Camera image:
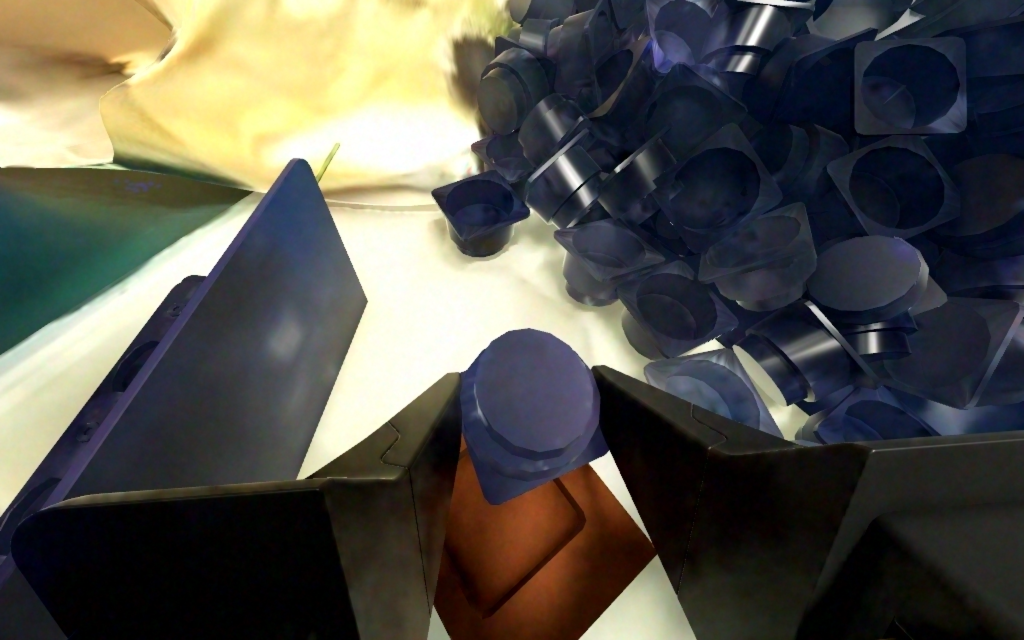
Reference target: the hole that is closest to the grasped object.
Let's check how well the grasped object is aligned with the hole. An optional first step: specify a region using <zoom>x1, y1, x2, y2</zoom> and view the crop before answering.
<zoom>190, 120, 690, 620</zoom>
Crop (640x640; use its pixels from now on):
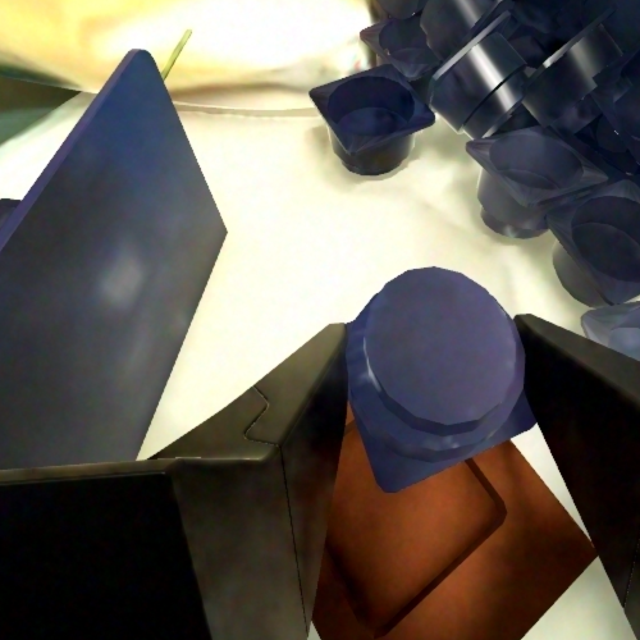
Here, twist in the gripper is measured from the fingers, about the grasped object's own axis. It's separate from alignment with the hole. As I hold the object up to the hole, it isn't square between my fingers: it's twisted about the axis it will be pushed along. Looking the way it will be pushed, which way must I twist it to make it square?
Clockwise
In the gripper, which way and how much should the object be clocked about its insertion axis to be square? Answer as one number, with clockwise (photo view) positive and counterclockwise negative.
18.8°
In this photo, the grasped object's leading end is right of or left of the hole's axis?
right
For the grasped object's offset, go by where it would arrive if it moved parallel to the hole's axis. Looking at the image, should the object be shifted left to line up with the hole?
Yes
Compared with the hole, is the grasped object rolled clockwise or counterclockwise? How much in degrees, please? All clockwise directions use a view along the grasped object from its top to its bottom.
clockwise, 13.9°
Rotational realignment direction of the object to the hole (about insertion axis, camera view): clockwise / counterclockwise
counterclockwise
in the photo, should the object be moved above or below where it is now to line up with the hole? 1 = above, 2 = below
2
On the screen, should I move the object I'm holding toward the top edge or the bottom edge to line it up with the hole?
bottom
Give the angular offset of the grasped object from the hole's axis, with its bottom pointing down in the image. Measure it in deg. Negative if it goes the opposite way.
0.5
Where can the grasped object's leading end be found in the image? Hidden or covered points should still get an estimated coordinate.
(429, 377)
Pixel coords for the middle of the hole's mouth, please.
(394, 494)
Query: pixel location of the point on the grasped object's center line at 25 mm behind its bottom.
(438, 344)
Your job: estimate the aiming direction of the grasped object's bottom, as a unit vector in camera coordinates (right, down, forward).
[-0.04, 0.51, 0.86]
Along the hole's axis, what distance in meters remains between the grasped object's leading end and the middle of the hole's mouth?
Hard to tell when looking along the axis: about 0.011 to 0.025 m. A side view would settle it.
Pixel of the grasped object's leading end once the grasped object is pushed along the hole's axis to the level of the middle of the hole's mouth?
(425, 390)
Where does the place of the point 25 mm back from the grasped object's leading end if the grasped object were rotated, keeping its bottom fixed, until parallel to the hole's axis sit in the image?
(438, 345)
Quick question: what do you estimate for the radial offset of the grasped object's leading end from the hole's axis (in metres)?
0.028 m
